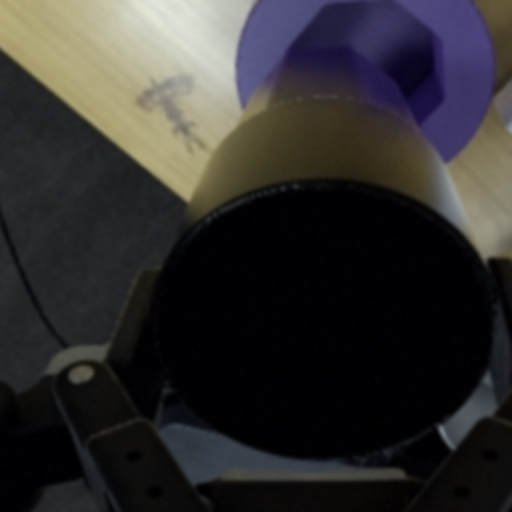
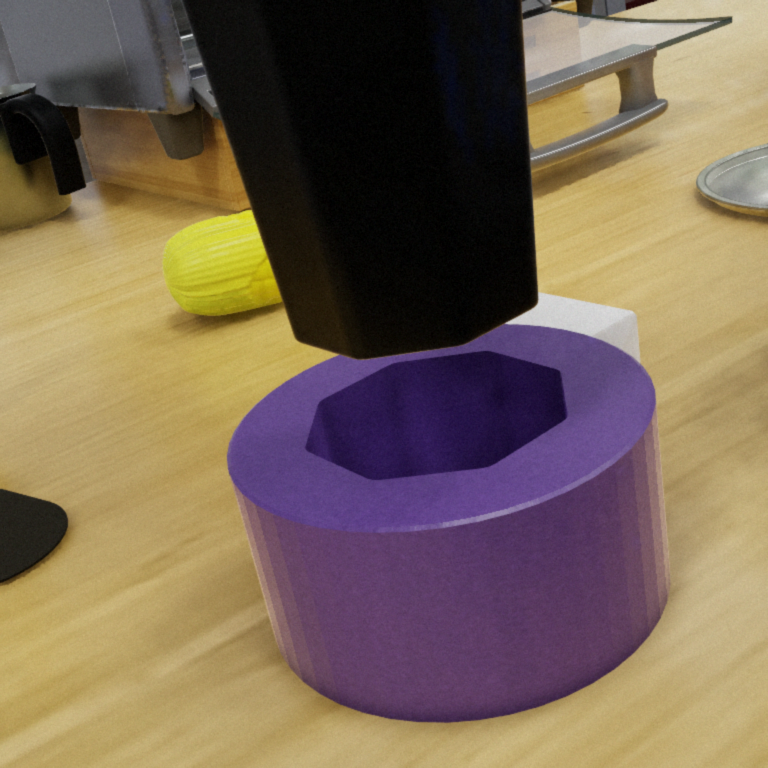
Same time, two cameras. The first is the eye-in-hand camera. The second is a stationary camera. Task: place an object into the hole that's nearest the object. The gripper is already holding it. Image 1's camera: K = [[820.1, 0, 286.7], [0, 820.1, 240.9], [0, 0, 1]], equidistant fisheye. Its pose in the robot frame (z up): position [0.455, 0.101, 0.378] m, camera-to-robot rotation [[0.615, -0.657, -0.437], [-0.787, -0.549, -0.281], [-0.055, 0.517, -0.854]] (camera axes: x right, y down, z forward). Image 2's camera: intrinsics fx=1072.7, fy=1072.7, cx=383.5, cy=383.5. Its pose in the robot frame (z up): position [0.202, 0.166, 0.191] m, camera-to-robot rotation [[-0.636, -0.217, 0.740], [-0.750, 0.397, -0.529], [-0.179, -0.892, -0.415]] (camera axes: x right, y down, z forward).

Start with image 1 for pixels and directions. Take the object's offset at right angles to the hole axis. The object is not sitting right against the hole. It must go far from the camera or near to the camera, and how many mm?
Near to the camera, by 3 mm.

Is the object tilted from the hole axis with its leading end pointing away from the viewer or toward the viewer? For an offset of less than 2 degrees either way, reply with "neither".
neither

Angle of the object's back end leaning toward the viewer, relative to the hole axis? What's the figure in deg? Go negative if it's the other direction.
1

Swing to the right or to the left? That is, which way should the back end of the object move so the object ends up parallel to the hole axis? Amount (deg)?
1 degree left
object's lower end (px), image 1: [326, 114]
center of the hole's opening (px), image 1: [365, 75]
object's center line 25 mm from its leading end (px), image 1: [325, 143]
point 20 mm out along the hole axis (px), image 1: [367, 94]
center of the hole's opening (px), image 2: [435, 409]
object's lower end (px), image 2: [417, 307]
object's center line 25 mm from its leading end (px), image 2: [396, 193]
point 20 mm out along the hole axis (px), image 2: [421, 331]
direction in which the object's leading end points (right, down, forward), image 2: [0.19, 0.90, 0.40]
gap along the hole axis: 32 mm
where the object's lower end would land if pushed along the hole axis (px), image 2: [441, 439]
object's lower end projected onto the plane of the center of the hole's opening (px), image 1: [327, 83]
